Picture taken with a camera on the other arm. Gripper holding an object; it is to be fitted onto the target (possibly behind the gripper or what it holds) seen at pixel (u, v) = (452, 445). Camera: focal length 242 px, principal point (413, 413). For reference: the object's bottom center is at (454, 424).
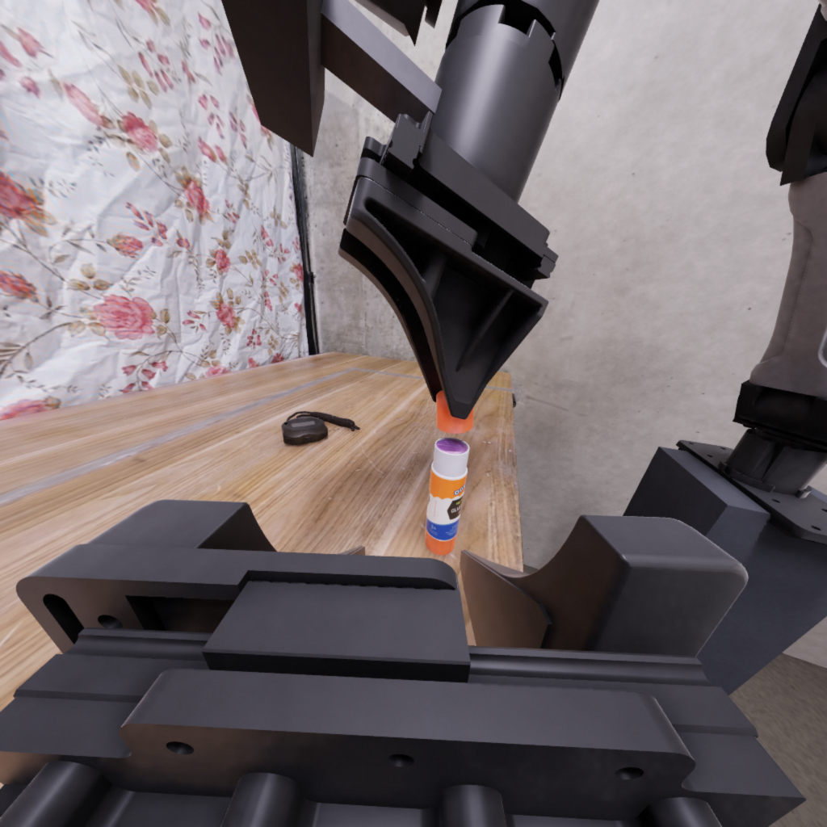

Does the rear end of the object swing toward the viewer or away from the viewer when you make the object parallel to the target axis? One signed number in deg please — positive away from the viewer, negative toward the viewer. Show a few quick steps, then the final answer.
Bottom at (454, 424)
10 mm back along its center line: (454, 412)
If it were straight, that would be at (456, 412)
The difference has a component of 0.3 px toward the viewer
At about 0.52 px/mm, that's 0.3 / 0.52 = 0.6 mm
Its rear end leans asin(0.6 / 10) = 3° that way, so its bottom points away from the viewer
So: 3
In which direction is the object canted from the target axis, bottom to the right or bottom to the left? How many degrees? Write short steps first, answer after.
Bottom at (454, 424)
10 mm back along its center line: (454, 412)
If it were straight, that would be at (456, 412)
The difference has a component of 1.4 px to the left
At about 1.39 px/mm, that's 1.4 / 1.39 = 1.0 mm
Its rear end leans asin(1.0 / 10) = 6° that way, so its bottom points to the right
So: right, 6°
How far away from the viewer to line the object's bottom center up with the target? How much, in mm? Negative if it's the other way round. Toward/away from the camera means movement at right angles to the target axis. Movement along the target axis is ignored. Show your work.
Bottom at (454, 424), target at (452, 445)
Gap along the axis ≈ 9.8 mm
Pushed straight on, it lands at (453, 436)
Its miss has a component of 9.1 px away from the viewer
Scale that way ≈ 0.65 px/mm
Offset = 9.1 / 0.65 = 14.0 mm
So: -14.0
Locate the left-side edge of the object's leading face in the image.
(436, 424)
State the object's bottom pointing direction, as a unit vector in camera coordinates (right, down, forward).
[0.06, 0.91, 0.42]
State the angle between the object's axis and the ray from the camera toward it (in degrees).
62°
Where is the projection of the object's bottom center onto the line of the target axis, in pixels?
(453, 433)
